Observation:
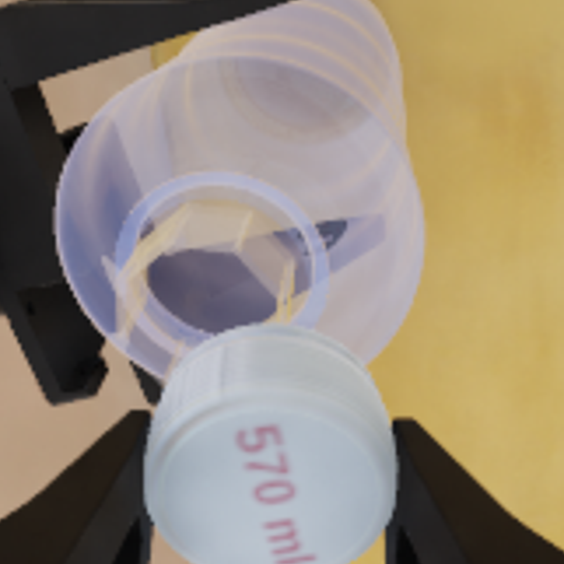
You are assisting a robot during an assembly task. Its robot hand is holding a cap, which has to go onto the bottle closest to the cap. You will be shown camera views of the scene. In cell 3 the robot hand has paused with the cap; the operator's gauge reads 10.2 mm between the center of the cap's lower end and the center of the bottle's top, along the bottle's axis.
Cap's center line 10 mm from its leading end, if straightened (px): [262, 460]
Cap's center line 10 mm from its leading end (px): [270, 460]
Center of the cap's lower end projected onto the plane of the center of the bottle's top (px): [278, 383]
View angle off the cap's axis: 34°
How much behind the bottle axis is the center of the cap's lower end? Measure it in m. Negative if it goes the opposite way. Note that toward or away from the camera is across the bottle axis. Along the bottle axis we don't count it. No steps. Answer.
0.007
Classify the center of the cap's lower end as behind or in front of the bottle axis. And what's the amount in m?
0.007 m behind
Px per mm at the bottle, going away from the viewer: 5.8
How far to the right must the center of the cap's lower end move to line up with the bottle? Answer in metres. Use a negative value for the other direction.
-0.014
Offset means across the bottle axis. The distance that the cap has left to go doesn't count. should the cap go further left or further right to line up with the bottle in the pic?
further left
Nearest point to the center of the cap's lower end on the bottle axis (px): [186, 353]
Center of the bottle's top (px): [199, 320]
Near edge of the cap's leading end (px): [301, 324]
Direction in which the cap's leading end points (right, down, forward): [0.01, -0.37, 0.93]
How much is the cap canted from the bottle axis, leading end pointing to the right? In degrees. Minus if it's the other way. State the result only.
-6
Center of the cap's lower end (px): [271, 419]
